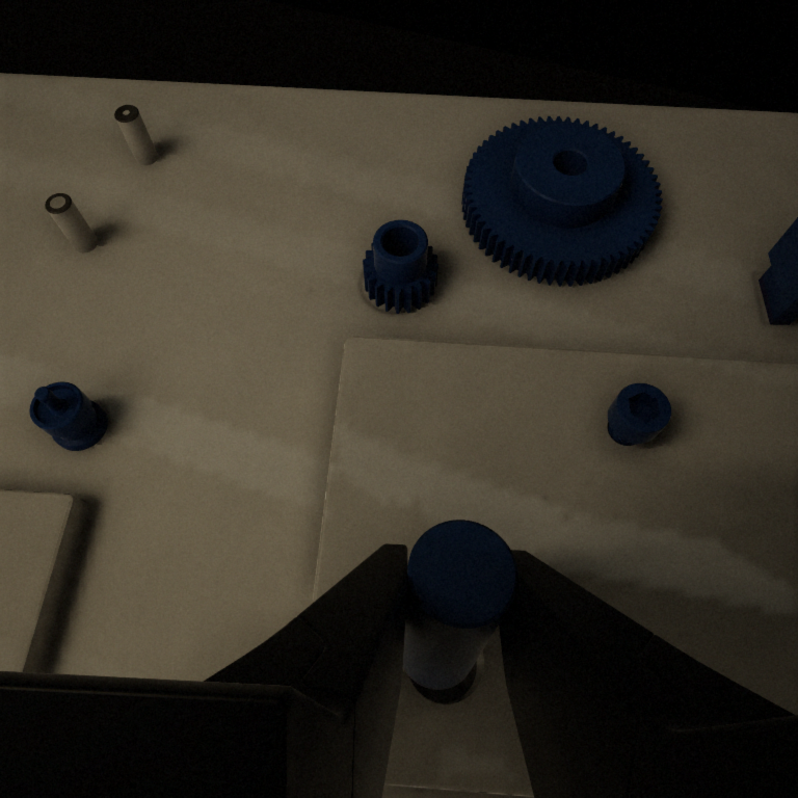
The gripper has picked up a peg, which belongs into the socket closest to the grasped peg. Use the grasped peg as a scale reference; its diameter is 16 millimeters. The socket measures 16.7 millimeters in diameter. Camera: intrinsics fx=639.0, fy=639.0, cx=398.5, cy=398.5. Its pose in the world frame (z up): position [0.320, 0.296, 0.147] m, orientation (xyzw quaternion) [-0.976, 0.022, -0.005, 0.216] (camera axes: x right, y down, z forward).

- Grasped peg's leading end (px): (436, 648)
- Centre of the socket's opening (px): (445, 661)
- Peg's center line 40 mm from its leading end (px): (456, 589)
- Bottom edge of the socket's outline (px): (446, 703)
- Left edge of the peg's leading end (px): (398, 648)
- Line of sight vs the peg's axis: 13°
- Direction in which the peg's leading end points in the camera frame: [-0.03, 0.55, 0.83]
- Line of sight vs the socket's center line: 5°
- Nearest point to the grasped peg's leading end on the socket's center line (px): (448, 658)
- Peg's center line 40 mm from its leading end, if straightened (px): (450, 630)
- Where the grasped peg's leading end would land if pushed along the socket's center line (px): (434, 651)

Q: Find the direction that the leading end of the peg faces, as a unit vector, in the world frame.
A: [-0.04, -0.15, -0.99]

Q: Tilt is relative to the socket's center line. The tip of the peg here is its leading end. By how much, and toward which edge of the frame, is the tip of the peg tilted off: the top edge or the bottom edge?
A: 9° toward the bottom edge

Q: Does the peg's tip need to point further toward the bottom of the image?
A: No

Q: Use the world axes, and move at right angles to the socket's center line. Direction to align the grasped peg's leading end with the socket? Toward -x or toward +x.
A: +x

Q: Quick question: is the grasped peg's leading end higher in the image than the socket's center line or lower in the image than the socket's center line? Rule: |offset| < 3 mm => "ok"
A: ok

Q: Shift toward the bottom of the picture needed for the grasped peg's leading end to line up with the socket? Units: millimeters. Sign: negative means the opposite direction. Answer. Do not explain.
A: +2.0

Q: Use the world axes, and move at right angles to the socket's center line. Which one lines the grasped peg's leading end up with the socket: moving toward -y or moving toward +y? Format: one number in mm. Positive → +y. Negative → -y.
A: -2.1

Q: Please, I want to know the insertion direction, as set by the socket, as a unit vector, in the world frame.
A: [0.00, 0.00, -1.00]

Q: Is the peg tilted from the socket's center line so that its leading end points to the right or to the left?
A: Left

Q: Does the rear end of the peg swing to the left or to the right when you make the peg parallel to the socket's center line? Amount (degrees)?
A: Left, 2°

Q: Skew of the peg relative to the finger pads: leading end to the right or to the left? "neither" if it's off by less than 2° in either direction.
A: neither

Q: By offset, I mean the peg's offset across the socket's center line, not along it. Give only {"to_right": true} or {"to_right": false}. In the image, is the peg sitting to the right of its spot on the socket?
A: {"to_right": false}
